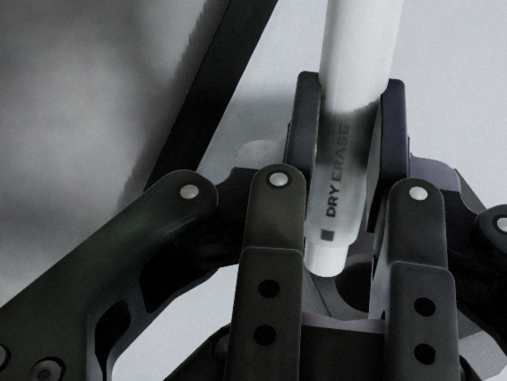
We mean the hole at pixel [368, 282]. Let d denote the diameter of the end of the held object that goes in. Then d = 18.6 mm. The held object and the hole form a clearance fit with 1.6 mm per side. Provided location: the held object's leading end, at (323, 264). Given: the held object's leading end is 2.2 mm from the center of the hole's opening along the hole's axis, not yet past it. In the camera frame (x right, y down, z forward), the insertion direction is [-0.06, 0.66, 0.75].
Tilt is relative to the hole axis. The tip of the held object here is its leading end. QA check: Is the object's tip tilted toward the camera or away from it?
The tip is tilted 17° toward the camera.
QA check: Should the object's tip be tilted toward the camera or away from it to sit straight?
The tip should be tilted 17° away from the camera.
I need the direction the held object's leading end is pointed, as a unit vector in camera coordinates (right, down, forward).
[-0.09, 0.85, 0.51]
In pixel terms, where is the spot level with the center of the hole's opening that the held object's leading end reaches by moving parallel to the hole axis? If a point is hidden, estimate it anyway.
(323, 268)
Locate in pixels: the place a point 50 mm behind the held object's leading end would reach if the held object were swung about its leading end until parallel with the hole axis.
(344, 162)
